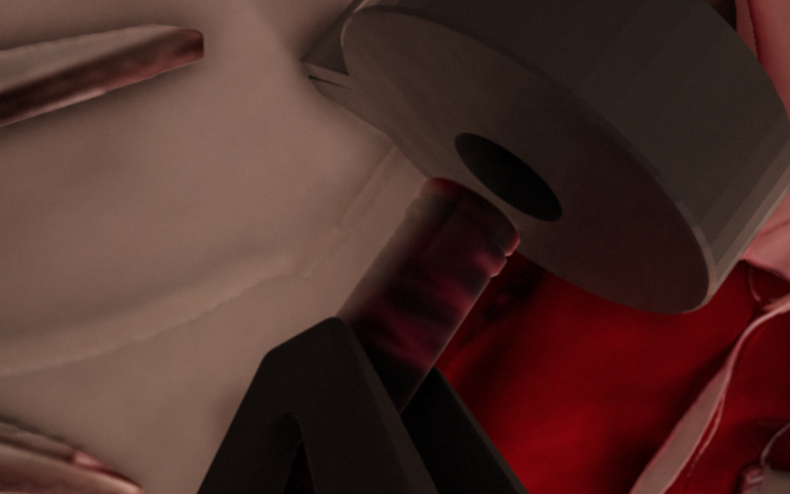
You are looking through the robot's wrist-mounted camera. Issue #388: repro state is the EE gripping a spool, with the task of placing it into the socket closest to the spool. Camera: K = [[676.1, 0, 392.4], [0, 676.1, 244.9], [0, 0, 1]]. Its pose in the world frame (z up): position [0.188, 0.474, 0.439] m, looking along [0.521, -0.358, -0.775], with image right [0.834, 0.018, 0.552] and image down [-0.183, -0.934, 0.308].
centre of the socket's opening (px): [506, 178]
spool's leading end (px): [475, 206]
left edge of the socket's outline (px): [455, 137]
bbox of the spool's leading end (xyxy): [429, 172, 523, 239]
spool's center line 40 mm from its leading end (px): [328, 421]
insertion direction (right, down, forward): [0.63, -0.76, 0.14]
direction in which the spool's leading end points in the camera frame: [0.57, -0.81, 0.14]
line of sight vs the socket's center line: 71 degrees
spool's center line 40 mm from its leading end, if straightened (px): [311, 409]
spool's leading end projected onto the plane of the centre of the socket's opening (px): [499, 176]

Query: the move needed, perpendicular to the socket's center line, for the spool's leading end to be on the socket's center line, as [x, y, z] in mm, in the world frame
[0.0, 0.0, 1.6]

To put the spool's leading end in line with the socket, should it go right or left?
right

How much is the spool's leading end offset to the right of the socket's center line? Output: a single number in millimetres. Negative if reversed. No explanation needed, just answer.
-1.0

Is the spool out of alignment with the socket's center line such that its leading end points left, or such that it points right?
left

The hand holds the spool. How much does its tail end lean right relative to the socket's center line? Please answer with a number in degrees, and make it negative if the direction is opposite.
5

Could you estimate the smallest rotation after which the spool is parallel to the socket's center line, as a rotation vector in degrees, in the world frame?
[2, -2, -4]

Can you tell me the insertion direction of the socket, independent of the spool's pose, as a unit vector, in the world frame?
[0.74, 0.67, 0.00]

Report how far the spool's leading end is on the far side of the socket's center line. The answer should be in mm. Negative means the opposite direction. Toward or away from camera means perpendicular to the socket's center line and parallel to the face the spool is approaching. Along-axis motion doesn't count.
1.2

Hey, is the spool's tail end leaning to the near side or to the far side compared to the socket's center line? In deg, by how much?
far side, 1 degree

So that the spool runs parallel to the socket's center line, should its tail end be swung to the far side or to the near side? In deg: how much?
near side, 1 degree
